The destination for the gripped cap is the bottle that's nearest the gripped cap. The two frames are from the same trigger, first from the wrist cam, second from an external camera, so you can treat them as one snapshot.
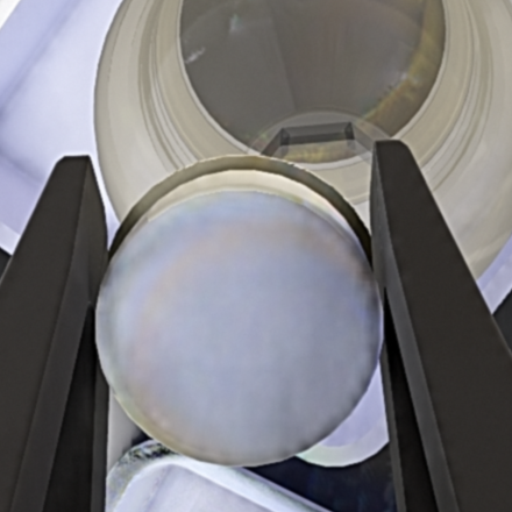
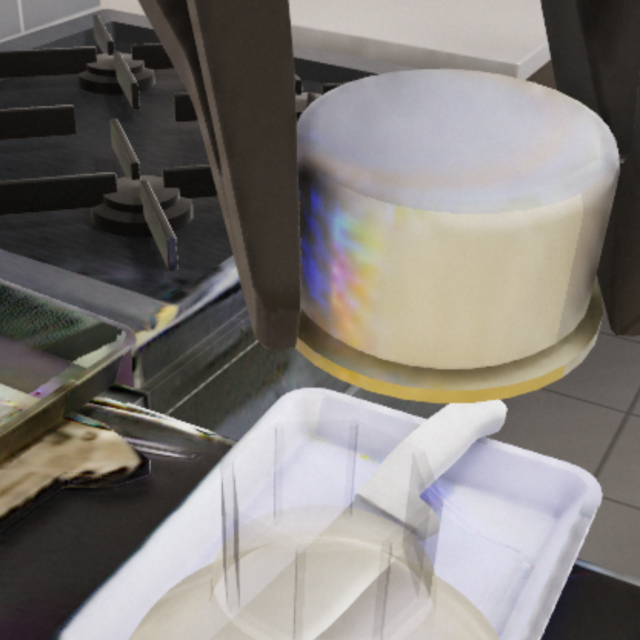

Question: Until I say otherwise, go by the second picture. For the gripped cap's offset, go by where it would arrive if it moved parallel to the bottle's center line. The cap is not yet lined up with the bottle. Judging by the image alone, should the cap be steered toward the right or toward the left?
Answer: Toward the left

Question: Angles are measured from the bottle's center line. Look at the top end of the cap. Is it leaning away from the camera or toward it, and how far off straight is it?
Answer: Toward the camera, 6 degrees

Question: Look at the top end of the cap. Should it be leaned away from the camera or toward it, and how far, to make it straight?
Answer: Away from the camera, 6 degrees

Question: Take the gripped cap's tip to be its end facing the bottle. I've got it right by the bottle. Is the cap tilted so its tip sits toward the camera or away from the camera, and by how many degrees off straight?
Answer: Tip away from the camera, 6°

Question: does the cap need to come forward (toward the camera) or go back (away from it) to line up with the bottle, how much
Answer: forward, 3 mm

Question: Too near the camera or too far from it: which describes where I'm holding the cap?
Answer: Too far from it.
